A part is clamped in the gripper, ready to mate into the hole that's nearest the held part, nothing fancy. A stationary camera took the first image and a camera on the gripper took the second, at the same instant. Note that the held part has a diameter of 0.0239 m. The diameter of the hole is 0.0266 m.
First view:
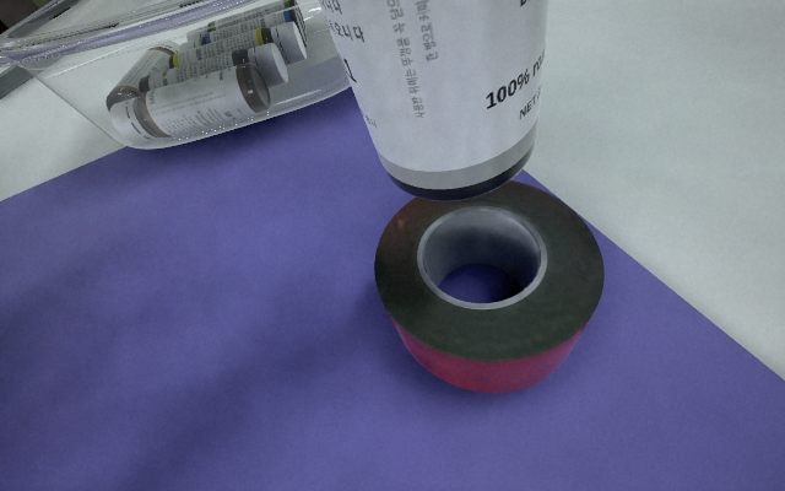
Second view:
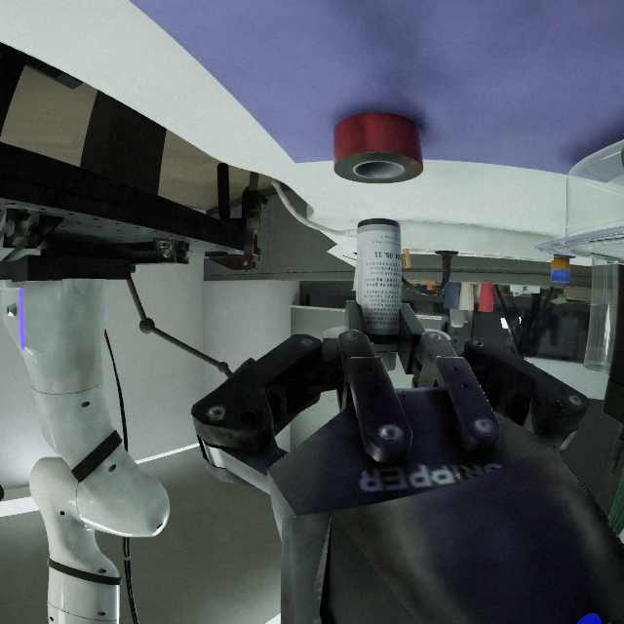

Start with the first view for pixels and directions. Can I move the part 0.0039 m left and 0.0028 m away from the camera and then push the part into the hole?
No. That move goes the wrong way. Swing the part's tail end 4.2° right and 2.0° away from the camera, pivoting on its leading end. Shift the part 0.0039 m right and 0.0028 m away from the camera. Then guide it straight in.
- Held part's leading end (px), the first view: (456, 150)
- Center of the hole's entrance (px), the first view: (479, 251)
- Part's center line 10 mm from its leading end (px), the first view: (447, 93)
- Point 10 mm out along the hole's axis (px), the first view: (479, 225)
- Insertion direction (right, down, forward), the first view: [0.19, 0.59, 0.79]
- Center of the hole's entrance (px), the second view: (378, 170)
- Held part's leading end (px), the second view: (378, 223)
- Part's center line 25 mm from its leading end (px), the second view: (378, 268)
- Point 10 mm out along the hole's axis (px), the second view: (379, 186)
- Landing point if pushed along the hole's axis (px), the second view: (377, 167)
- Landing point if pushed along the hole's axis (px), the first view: (462, 261)
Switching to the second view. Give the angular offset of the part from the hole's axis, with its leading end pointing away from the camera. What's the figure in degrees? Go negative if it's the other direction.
+4.6
